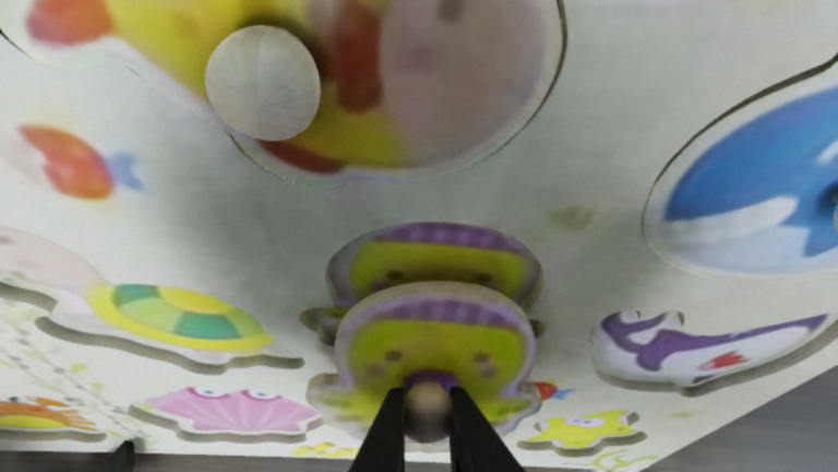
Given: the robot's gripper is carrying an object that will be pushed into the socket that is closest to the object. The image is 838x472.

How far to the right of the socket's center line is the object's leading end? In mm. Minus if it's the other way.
-0.5
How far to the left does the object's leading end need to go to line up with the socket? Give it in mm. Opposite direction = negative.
-0.5
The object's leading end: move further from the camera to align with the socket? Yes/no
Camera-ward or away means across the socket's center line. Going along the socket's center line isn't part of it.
No
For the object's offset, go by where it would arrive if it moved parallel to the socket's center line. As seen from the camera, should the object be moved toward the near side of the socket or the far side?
near
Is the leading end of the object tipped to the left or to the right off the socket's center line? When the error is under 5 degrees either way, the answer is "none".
none
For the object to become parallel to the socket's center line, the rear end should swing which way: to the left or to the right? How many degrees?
Left, 1 degree
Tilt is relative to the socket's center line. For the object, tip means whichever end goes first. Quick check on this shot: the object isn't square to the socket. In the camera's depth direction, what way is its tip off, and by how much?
Away from the camera, 13°
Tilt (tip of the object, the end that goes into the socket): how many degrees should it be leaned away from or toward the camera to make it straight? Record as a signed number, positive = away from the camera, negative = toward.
-13°
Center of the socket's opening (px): (429, 311)
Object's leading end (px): (429, 374)
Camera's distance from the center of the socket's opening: 10.9 cm
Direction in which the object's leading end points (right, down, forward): [-0.03, -0.57, 0.82]
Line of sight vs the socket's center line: 58 degrees
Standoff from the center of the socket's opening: 9.4 mm
